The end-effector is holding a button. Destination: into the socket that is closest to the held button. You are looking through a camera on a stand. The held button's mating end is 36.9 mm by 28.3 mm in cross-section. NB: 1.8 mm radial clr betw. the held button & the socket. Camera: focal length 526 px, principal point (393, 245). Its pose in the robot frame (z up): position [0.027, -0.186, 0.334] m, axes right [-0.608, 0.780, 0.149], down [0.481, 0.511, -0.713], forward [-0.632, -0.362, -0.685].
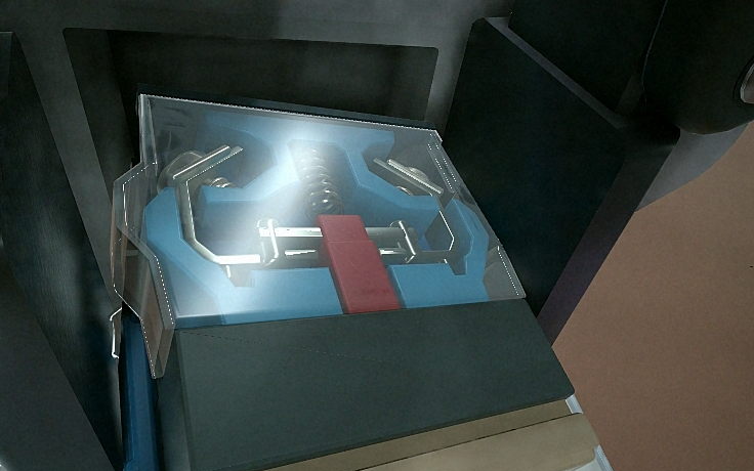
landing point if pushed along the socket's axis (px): (269, 160)
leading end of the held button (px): (272, 189)
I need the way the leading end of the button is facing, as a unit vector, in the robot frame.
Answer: [-0.51, -0.85, 0.15]
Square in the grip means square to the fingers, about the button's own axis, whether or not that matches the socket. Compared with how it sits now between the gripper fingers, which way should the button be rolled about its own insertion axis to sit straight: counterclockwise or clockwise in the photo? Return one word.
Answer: counterclockwise
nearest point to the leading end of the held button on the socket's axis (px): (271, 186)
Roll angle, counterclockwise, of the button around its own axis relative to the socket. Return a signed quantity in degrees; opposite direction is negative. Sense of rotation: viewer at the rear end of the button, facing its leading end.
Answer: -13
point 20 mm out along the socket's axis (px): (280, 268)
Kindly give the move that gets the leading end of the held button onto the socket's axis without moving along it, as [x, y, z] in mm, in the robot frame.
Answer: [0.0, 0.0, 0.5]
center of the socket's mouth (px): (269, 157)
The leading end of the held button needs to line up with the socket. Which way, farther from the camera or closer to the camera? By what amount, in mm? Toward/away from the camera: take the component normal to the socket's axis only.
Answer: 0.5 mm closer
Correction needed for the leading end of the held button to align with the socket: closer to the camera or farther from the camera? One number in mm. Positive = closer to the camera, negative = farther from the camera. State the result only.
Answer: 0.5
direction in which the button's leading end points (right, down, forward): [-0.33, -0.79, 0.52]
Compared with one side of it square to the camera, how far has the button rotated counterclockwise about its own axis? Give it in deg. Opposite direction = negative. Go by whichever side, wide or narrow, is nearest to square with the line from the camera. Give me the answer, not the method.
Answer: -24
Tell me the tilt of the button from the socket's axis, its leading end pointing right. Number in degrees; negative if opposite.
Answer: -7
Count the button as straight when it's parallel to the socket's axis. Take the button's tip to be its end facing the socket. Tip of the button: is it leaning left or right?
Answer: Left.
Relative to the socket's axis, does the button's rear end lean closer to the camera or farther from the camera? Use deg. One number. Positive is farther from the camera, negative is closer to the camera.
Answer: 10
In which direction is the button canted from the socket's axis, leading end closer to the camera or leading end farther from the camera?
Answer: closer
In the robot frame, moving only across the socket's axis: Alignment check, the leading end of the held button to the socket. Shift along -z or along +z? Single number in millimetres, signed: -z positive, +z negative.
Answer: -0.5
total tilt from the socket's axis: 12°
